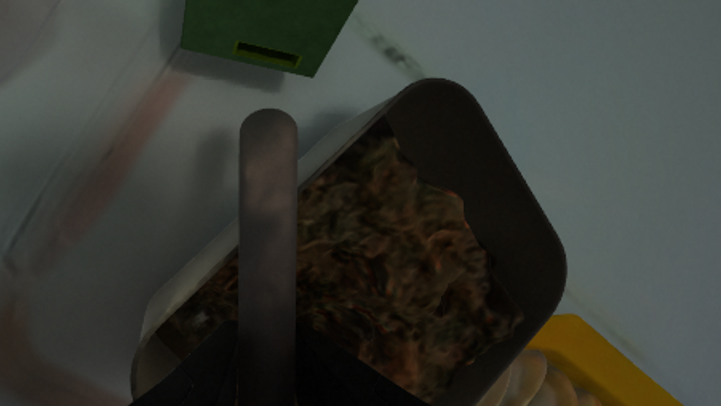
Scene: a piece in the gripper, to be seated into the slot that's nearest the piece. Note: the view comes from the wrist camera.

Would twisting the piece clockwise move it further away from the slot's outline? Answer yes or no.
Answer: No

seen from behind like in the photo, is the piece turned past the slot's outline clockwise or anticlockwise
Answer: anticlockwise

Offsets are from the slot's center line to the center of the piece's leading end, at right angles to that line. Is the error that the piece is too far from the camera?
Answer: No

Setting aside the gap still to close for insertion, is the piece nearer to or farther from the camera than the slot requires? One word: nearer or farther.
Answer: nearer

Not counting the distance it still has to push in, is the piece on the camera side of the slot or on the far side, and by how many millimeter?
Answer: On the camera side, 2.4 mm.

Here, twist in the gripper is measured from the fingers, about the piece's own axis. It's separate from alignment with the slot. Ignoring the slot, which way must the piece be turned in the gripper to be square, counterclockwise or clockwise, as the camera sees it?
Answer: It must be turned clockwise in the gripper.
